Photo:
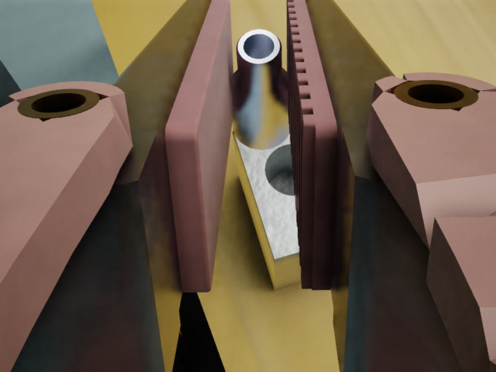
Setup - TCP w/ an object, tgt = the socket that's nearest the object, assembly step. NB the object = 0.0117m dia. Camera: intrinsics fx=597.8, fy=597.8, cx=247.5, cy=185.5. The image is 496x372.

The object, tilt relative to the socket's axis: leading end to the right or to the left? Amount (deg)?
0 degrees
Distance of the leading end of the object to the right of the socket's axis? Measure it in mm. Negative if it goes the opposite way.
-6.8
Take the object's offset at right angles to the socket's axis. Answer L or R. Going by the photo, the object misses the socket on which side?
L
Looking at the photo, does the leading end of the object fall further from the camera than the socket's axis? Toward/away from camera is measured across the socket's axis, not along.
No
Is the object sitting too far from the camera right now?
No
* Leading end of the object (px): [262, 124]
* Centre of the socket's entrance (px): [293, 169]
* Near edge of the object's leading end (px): [261, 151]
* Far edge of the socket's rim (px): [293, 143]
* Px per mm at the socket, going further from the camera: 3.8
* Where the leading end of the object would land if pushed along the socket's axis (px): [264, 176]
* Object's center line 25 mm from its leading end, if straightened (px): [258, 44]
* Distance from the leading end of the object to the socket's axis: 7.1 mm
